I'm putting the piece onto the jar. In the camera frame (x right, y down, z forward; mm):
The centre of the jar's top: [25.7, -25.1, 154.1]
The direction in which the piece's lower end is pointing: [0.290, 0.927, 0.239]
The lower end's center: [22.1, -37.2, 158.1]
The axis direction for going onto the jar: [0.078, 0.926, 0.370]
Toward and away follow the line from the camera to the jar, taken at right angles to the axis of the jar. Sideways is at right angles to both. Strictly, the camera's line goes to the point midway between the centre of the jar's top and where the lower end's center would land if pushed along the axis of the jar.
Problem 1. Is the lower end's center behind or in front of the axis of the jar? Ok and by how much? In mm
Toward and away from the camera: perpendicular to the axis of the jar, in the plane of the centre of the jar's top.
Behind, 8 mm

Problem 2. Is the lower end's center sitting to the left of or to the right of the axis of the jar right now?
Left

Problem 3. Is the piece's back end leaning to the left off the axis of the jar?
Yes

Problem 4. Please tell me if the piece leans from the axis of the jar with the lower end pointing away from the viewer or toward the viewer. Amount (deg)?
Toward, 5°
